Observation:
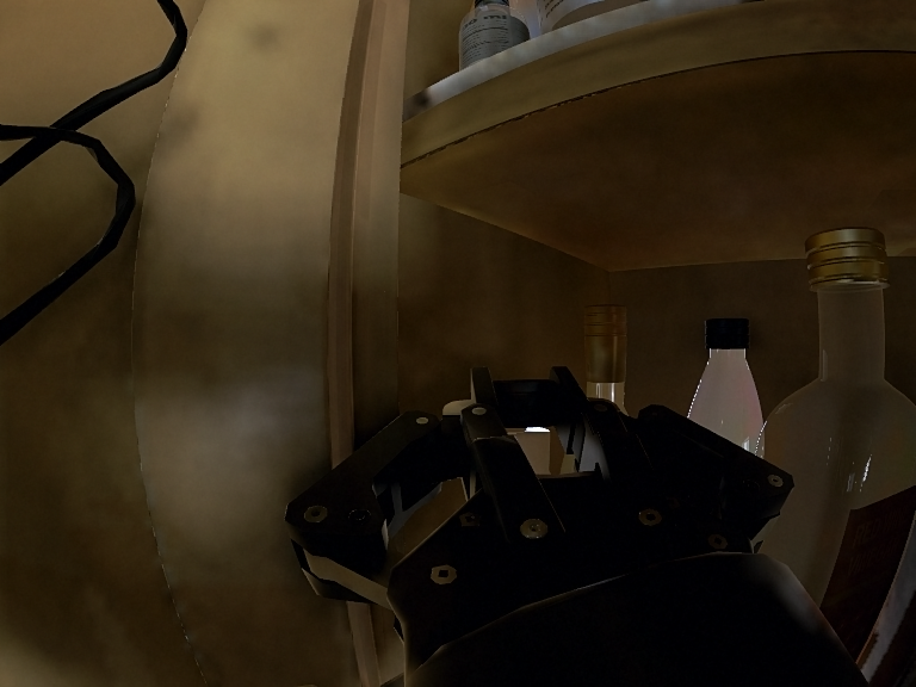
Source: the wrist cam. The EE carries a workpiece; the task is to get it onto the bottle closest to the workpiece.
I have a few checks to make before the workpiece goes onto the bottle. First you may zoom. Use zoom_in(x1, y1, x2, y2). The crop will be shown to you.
zoom_in(470, 360, 590, 480)
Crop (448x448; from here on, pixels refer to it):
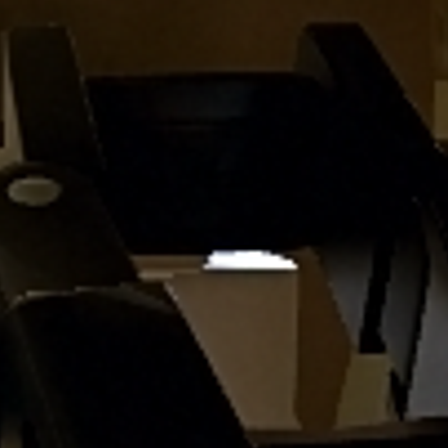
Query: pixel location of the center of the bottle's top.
[188, 269]
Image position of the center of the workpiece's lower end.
[191, 246]
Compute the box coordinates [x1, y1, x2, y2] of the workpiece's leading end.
[60, 238, 323, 257]
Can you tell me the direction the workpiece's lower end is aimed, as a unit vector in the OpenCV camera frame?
[0.00, 0.99, -0.14]
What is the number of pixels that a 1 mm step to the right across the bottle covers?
8.8
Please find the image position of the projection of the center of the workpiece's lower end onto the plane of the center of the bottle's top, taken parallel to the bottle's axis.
[191, 269]
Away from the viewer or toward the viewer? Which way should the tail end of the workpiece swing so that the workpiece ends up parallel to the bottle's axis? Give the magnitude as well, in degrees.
Toward, 8°
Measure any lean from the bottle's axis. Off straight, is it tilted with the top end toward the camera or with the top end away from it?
Top away
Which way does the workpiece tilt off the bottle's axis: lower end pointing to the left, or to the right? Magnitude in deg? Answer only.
Right, 1°
